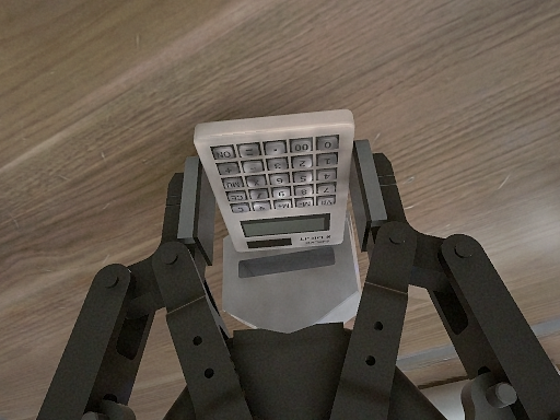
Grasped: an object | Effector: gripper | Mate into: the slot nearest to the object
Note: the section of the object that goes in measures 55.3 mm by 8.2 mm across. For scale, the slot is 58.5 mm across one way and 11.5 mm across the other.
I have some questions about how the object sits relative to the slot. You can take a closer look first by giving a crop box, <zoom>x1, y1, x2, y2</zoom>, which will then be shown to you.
<zoom>120, 20, 460, 360</zoom>
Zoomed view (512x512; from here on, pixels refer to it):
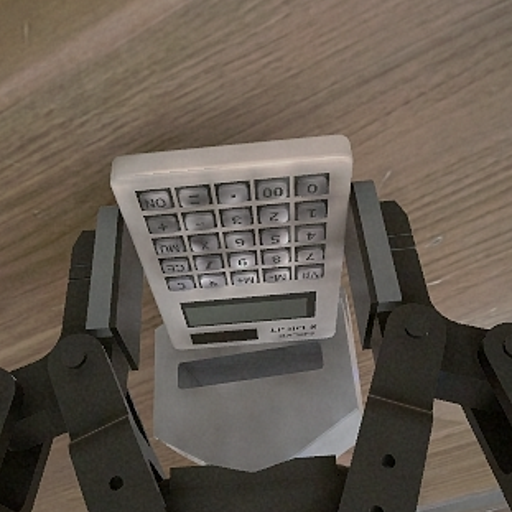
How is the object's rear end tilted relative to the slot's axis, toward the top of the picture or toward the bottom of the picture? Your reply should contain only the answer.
up
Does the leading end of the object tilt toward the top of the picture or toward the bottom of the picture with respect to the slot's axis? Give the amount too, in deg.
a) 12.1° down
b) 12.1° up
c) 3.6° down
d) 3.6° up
c
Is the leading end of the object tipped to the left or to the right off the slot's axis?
left
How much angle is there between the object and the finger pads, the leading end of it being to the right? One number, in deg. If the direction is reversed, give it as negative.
0.0
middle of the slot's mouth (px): (248, 365)
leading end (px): (253, 334)
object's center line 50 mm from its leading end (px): (241, 250)
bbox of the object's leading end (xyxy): [175, 318, 334, 351]
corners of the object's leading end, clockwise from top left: (175, 331), (331, 318), (334, 338), (175, 351)
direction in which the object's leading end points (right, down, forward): [0.08, 0.53, 0.84]
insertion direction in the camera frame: [0.26, 0.46, 0.85]
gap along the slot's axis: 30.0 mm
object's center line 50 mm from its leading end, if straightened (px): (209, 263)
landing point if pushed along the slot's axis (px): (272, 365)
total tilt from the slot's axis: 10.8°
